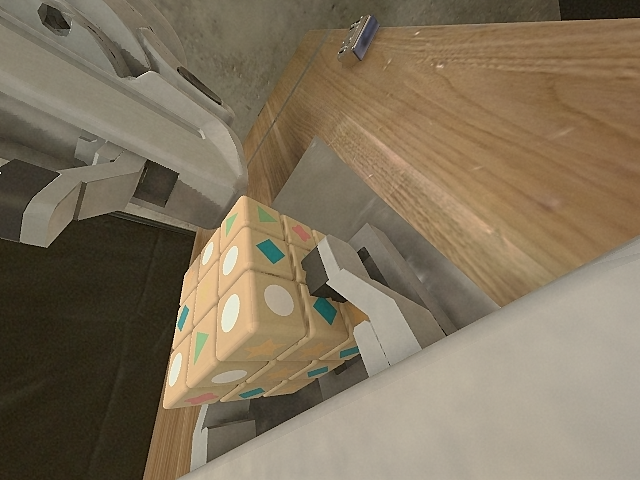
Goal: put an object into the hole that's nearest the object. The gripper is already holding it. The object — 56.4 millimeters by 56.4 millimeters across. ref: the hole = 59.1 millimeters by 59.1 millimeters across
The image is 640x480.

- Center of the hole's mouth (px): (350, 306)
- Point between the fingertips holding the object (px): (274, 296)
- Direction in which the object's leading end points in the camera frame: [0.71, 0.33, 0.63]
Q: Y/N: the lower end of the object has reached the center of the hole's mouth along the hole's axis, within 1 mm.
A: No
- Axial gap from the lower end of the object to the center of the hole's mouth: 35 mm
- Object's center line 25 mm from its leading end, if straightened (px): (275, 303)
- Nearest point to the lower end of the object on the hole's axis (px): (309, 295)
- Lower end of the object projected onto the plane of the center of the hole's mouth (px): (359, 320)
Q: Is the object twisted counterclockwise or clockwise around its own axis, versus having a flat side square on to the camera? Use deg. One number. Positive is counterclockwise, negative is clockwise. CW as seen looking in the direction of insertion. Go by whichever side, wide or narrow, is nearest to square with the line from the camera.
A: +36
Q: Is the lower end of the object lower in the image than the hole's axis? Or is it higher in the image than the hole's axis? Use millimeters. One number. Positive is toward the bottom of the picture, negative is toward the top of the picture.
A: +7
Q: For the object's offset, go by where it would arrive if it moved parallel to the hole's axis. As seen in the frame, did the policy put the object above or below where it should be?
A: Below
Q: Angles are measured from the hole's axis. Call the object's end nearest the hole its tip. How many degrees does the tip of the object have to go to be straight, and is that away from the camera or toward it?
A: 3°, toward the camera
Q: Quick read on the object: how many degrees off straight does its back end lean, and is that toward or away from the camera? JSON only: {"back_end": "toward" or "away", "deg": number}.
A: {"back_end": "toward", "deg": 3}
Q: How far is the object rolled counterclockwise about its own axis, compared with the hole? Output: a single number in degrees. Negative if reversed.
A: -3
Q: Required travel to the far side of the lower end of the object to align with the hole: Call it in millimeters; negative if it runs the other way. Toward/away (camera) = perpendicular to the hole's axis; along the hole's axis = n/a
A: +9
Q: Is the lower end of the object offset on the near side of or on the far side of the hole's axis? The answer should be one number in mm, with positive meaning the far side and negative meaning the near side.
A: -9
